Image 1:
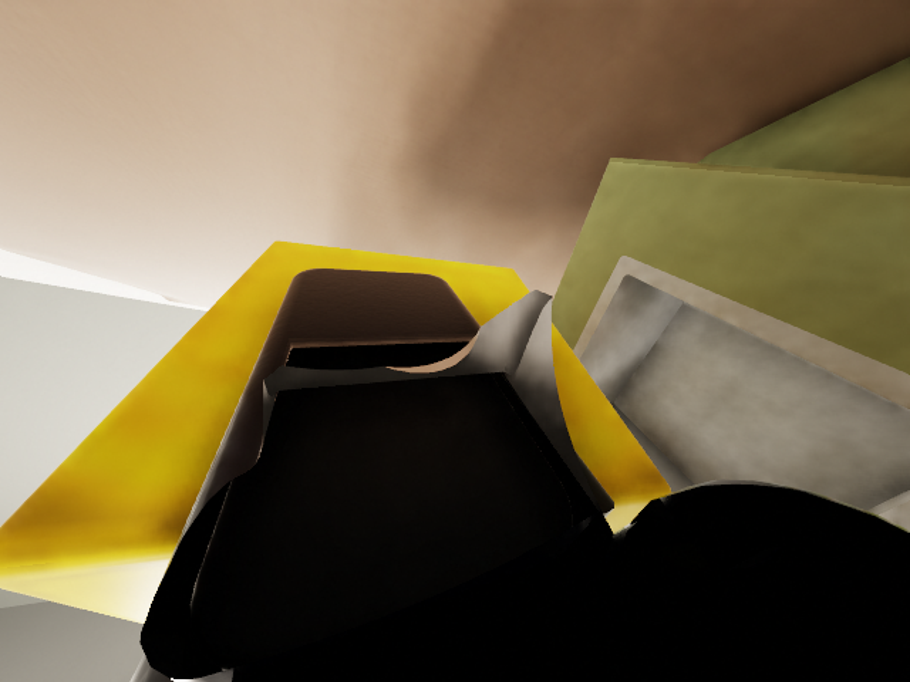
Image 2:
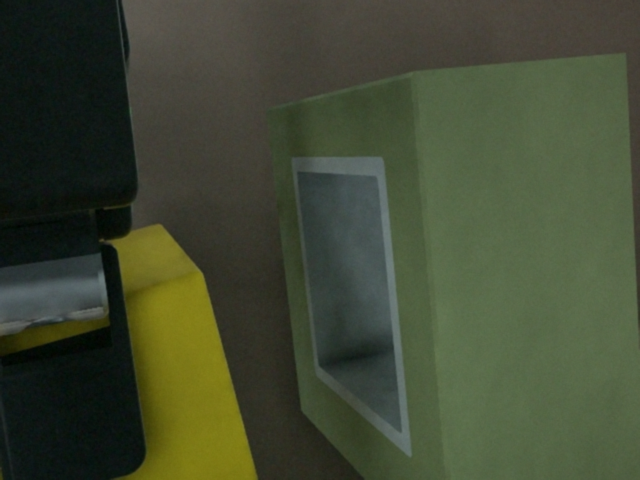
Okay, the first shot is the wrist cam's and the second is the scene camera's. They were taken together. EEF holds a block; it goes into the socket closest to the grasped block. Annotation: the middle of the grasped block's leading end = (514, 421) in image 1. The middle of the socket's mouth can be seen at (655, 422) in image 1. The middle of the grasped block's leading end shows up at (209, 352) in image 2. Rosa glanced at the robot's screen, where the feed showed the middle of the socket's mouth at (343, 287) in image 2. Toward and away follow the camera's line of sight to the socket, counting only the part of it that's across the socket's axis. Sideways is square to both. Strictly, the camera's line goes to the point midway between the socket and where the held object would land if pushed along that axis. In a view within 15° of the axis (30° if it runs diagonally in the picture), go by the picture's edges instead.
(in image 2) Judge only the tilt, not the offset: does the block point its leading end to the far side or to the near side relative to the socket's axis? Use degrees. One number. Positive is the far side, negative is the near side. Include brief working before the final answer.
If it were straight, the block would be seen about 82° from end-on
It's seen about 84° from end-on
Its back end leans 84 - 82 = 2° to the far side, so its leading end points to the near side
So: -2
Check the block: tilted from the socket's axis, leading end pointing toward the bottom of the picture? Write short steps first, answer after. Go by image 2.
Leading end at (209, 352)
10 mm back along its center line: (161, 369)
If it were straight, that would be at (160, 362)
The difference has a component of 6.6 px toward the bottom of the picture
At about 4.97 px/mm, that's 6.6 / 4.97 = 1.3 mm
Its back end leans asin(1.3 / 10) = 7° that way, so its leading end points toward the top of the picture
So: no
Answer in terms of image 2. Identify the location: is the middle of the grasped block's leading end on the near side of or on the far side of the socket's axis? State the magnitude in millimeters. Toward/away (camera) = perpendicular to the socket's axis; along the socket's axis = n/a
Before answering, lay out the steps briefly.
Image 2: leading end at (209, 352), socket at (343, 287)
Image 1: leading end at (514, 421), socket at (655, 422)
Let g be the gap along the axis, d the offset away from image 2's camera, and s the offset downward in image 2
s ≈ 8.5 mm
In image 2 it looks 29.7 mm out along the axis: 0.95 g + 0.33 d - 0.01 s = 29.7
In image 1 it looks 24.2 mm out along the axis: 0.59 g - 0.58 d + 0.56 s = 24.2
Solving: g = 31.8 mm, d = -1.2 mm
So: 1.2 mm to the near side
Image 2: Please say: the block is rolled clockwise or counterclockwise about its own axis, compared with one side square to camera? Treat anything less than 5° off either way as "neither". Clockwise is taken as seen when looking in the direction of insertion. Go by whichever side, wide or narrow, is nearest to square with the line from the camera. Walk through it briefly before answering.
Across its leading end, its midline runs from (178, 242) to (236, 454)
Square to the camera, that would run from (173, 242) to (245, 467)
So it's rolled about 22° clockwise
So: clockwise
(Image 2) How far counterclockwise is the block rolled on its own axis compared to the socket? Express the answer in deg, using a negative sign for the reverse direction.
-5
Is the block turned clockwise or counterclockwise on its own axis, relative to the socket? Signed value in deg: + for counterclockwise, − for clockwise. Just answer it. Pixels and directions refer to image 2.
-5
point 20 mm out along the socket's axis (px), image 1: (587, 435)
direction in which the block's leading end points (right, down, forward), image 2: [0.92, -0.28, 0.28]
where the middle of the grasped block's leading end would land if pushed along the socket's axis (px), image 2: (351, 324)
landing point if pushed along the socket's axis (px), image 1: (622, 405)
